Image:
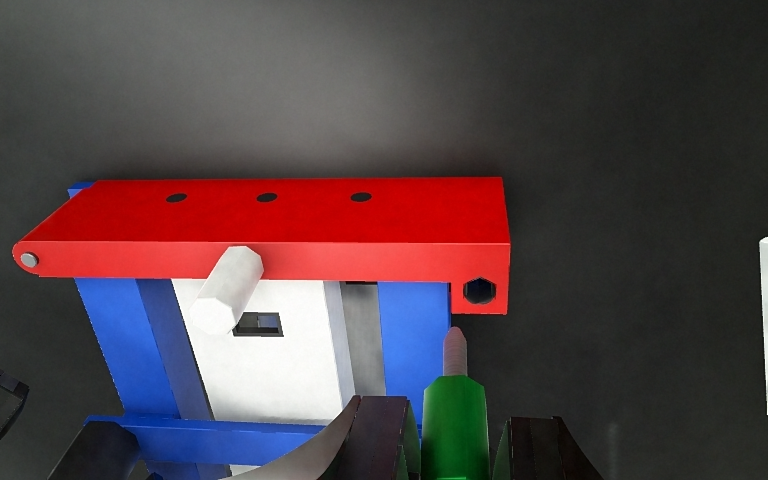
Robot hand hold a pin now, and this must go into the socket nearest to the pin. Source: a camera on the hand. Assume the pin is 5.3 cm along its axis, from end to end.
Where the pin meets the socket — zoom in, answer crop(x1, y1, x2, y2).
crop(370, 220, 550, 400)
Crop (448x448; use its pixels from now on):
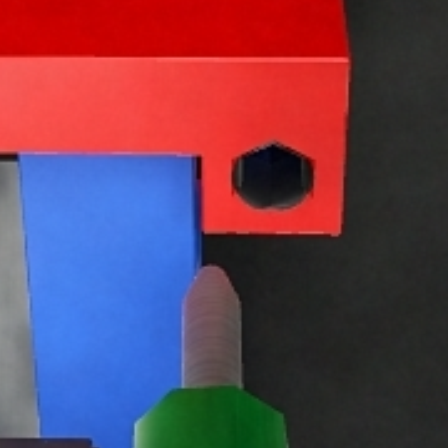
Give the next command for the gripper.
Shift the pin 7 mm right and 3 mm to the near side. Then slide it straight in.
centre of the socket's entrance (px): (272, 178)
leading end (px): (211, 274)
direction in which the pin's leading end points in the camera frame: [0.10, -0.51, 0.85]
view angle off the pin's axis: 39.3°
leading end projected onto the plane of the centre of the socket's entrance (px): (212, 203)
